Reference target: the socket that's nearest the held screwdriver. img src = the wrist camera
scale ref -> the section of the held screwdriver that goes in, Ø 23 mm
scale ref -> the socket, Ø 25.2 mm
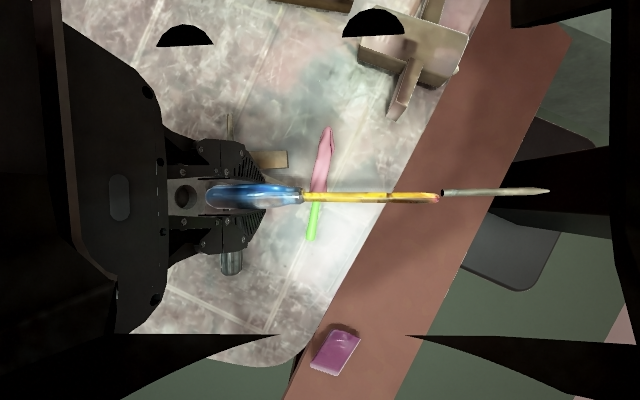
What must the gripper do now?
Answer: Swing the held screwdriver's tail end 9° towards the camera, pivoting on its leading end. Shift the held screwdriver 3.0 mm towards the camera. Then guide it straight in.
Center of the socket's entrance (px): x=186, y=197
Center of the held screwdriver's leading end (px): x=209, y=197
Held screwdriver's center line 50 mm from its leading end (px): x=256, y=196
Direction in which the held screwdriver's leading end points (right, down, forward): [-0.99, 0.01, 0.13]
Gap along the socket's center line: 26.0 mm
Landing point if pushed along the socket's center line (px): x=189, y=197
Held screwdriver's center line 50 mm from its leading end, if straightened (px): x=252, y=197
